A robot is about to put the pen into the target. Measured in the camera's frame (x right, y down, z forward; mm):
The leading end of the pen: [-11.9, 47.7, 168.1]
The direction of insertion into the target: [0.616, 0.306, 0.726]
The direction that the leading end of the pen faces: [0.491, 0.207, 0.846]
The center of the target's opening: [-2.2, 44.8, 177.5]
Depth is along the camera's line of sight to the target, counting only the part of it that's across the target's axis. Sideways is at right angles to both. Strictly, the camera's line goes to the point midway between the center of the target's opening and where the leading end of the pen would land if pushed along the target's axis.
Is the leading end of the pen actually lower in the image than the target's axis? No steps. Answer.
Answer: Yes
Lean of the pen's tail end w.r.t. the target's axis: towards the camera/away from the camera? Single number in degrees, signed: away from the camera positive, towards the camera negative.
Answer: -10
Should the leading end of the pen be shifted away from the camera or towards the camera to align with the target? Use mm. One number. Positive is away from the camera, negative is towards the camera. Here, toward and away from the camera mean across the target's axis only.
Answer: -2
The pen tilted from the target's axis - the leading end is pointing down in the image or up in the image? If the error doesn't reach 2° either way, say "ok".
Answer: Up
